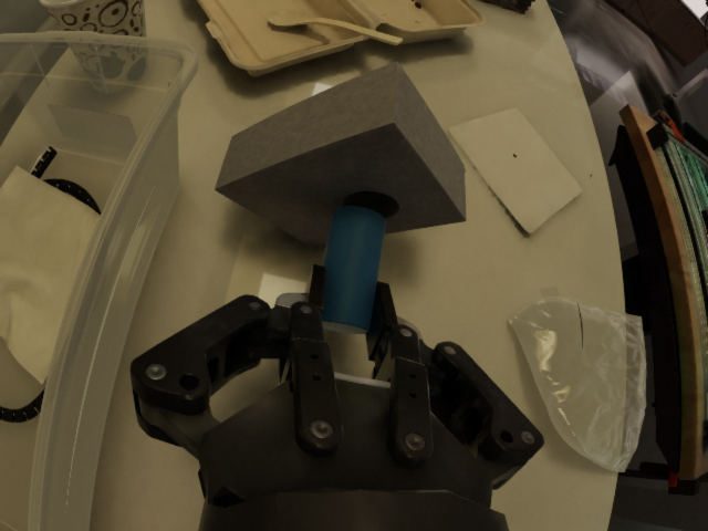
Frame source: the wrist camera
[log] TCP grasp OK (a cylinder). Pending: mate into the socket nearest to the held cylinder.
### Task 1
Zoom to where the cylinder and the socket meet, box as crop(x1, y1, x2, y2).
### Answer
crop(280, 160, 530, 410)
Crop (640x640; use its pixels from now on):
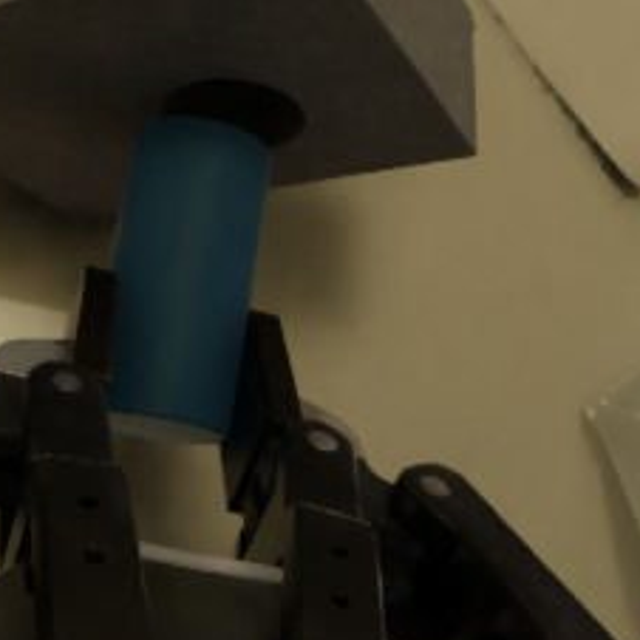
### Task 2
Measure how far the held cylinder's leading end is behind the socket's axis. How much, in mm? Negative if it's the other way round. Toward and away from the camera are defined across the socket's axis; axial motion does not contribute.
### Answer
3.9
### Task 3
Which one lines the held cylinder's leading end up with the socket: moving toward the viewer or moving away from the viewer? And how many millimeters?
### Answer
toward, 3.9 mm
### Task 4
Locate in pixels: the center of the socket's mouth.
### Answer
(233, 116)
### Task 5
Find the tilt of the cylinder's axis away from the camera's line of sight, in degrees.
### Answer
63.8 degrees
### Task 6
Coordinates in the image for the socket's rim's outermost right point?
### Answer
(305, 124)
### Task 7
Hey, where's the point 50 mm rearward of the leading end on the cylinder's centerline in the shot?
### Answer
(163, 383)
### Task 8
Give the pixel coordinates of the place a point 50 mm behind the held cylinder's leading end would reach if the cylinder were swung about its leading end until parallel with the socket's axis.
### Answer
(176, 384)
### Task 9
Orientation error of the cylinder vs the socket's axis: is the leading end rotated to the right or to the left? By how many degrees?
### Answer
right, 3.1 degrees
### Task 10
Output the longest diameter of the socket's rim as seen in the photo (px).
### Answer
145 px
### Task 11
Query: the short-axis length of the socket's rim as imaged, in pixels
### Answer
70 px
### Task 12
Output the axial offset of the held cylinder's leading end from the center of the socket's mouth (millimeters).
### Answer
6.5 mm
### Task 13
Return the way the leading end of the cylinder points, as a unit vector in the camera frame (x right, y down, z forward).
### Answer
[0.16, -0.93, 0.32]
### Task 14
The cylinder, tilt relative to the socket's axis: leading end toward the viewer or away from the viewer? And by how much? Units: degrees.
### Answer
toward, 0.4 degrees
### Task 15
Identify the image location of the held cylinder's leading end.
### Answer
(203, 149)
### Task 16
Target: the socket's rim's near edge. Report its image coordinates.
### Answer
(238, 79)
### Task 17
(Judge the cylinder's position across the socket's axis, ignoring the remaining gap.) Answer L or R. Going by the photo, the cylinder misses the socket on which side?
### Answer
L
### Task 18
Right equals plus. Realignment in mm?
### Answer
5.4 mm
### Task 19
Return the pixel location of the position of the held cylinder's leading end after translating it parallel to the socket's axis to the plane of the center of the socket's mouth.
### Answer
(206, 122)
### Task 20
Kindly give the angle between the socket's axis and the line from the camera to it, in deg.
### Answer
61.1 degrees
